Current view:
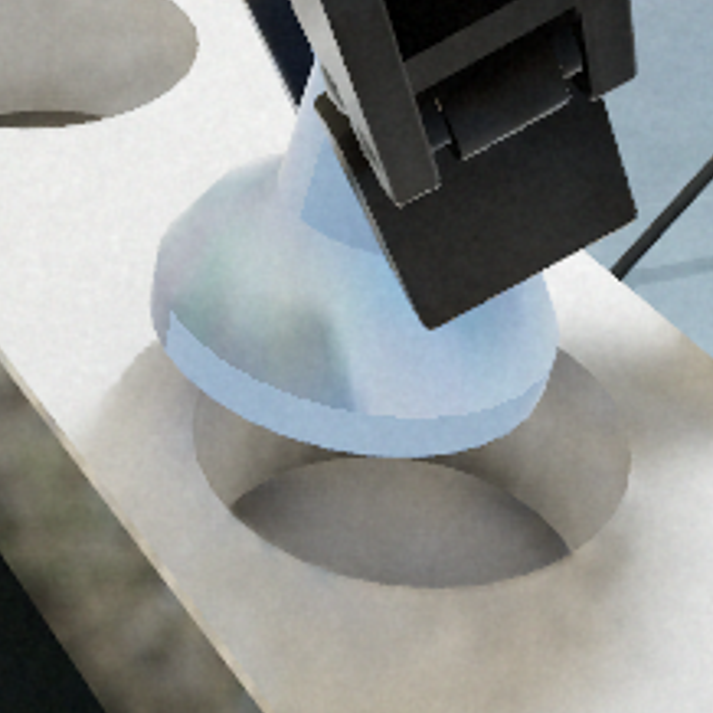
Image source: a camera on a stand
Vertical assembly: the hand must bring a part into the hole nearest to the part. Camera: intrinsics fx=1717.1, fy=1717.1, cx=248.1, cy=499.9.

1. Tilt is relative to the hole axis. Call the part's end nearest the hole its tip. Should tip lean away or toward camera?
away
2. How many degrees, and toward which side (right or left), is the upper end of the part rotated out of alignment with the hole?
7.7° to the right
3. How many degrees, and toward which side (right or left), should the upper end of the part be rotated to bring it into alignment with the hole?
7.7° to the left
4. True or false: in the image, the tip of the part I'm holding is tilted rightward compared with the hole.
False
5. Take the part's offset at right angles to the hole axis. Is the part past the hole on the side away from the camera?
Yes
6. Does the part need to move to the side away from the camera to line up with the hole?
No
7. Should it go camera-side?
Yes.
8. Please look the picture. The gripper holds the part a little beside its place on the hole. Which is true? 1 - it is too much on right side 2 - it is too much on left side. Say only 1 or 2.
2
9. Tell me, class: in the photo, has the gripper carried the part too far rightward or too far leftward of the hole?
It has carried it too far leftward.
